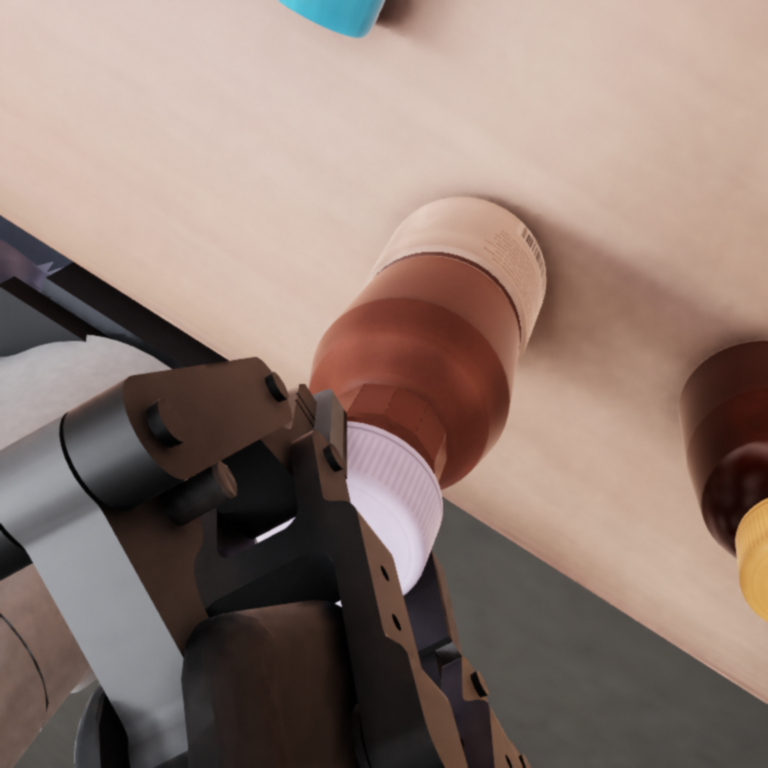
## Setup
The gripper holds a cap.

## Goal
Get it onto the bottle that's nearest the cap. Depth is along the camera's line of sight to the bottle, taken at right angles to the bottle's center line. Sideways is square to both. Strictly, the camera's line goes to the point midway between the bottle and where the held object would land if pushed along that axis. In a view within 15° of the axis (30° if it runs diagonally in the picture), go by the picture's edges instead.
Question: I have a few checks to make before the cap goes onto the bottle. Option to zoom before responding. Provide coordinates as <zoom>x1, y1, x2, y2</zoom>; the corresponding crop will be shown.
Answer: <zoom>250, 320, 520, 590</zoom>
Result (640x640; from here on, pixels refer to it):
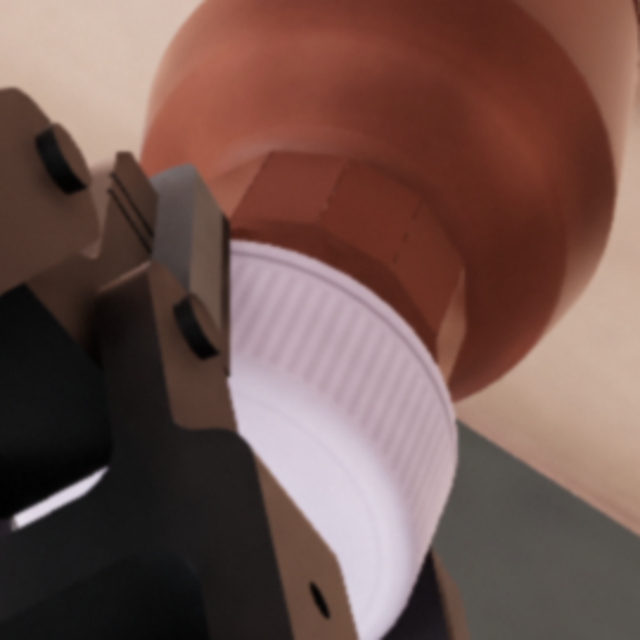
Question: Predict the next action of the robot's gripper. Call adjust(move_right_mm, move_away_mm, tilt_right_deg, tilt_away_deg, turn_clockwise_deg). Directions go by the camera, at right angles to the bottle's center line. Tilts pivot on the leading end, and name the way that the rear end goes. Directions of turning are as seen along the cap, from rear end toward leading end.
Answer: adjust(-0.3, 5.7, 0, -1, 0)
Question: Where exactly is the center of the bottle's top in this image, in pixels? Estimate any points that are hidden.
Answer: (283, 355)
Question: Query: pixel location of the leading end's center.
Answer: (260, 407)
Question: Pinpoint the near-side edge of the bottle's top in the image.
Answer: (342, 235)
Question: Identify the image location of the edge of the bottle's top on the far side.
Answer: (229, 464)
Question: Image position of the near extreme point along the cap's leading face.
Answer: (334, 260)
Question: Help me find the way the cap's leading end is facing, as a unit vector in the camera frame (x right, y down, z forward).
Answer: [0.26, -0.48, 0.84]
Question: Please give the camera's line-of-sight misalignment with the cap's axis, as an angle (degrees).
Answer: 41
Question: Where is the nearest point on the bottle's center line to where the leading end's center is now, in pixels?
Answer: (238, 445)
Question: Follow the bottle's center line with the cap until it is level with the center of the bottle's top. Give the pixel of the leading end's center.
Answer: (304, 319)
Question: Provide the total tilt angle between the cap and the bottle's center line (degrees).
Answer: 1
